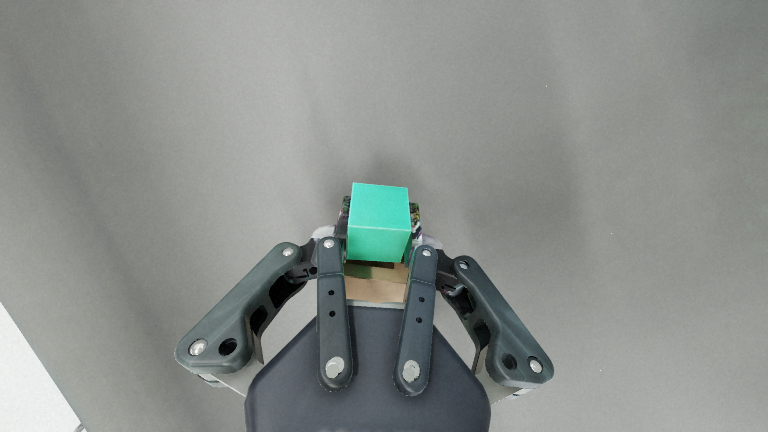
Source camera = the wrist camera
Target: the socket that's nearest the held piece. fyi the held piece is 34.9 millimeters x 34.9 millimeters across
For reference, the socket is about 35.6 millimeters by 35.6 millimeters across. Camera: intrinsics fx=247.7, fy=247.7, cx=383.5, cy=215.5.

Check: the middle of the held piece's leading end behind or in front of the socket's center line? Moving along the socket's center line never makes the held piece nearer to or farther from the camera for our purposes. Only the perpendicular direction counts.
Behind
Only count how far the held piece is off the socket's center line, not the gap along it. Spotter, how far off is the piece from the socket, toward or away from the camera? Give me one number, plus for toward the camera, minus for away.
-2.1 mm
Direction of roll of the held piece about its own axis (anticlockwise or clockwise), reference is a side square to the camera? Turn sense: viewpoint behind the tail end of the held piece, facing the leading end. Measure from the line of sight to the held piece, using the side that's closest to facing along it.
Anticlockwise
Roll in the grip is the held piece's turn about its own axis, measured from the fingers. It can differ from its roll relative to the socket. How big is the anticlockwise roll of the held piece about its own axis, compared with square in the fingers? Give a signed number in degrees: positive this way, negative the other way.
2
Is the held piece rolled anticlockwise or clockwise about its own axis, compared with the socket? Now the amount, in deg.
4° anticlockwise
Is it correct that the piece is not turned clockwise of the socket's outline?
Yes
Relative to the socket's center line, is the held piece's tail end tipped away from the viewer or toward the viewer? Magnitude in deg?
7° toward
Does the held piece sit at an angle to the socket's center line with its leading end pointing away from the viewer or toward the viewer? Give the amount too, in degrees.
7° away
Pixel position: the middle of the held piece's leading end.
(374, 239)
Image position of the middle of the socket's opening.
(373, 245)
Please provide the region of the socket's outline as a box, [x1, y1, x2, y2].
[343, 224, 398, 269]
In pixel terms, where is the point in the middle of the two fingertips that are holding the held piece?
(378, 208)
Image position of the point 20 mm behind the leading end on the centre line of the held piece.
(377, 221)
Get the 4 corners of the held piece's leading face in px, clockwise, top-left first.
(351, 217), (398, 221), (400, 263), (346, 259)
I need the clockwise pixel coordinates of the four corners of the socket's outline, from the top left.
(351, 224), (398, 230), (398, 269), (343, 263)
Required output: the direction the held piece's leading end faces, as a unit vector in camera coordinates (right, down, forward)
[-0.13, 0.64, 0.75]
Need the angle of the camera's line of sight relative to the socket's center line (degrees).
41
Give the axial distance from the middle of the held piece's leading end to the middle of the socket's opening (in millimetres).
4.3
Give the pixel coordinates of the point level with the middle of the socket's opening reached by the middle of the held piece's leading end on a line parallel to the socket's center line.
(373, 243)
